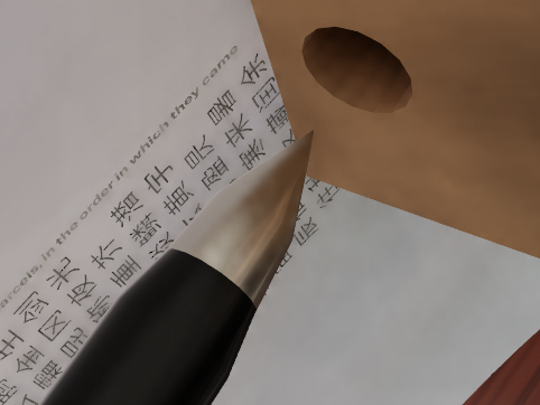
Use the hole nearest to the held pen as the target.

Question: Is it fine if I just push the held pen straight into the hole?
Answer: Yes. It's lined up and straight, so push it straight in.

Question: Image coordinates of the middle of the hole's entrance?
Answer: [355, 71]

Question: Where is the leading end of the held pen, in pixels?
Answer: [313, 129]

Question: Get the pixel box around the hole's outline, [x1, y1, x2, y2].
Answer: [301, 27, 412, 112]

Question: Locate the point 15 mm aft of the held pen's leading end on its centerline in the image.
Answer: [210, 282]

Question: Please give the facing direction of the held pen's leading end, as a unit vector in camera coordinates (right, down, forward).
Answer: [0.57, -0.77, 0.30]

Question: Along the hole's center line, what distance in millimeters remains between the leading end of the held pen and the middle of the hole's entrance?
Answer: 6.3 mm

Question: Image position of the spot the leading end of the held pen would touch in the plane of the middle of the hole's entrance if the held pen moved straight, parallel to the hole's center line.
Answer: [351, 72]

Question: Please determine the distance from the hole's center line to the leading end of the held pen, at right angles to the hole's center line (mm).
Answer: 0.4
